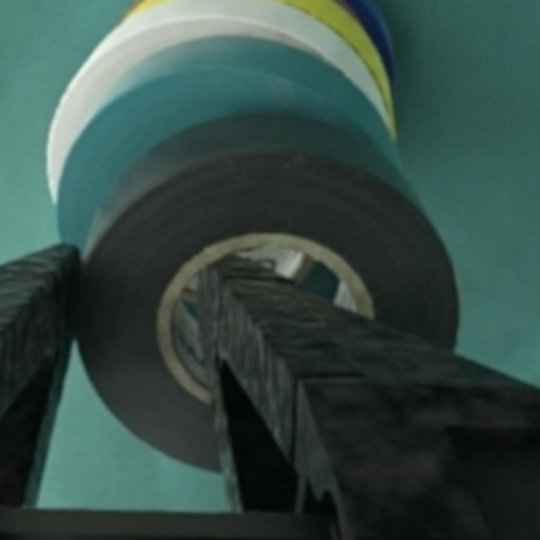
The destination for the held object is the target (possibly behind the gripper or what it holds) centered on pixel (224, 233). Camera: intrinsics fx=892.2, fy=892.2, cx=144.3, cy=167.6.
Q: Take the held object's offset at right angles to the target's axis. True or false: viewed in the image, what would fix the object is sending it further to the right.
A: False

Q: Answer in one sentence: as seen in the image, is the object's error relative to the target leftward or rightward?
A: Its error is rightward.

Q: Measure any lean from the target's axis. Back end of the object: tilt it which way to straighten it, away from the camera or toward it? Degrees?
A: Away from the camera, 5°

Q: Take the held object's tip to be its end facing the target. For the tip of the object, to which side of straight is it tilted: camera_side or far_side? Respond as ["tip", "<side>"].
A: ["tip", "far_side"]

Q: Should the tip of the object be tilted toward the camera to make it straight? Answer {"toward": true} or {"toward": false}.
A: {"toward": true}

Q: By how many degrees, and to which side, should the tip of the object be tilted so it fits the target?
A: 8° to the right

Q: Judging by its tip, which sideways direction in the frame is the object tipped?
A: Left

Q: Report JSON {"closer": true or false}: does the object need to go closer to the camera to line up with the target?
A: {"closer": true}
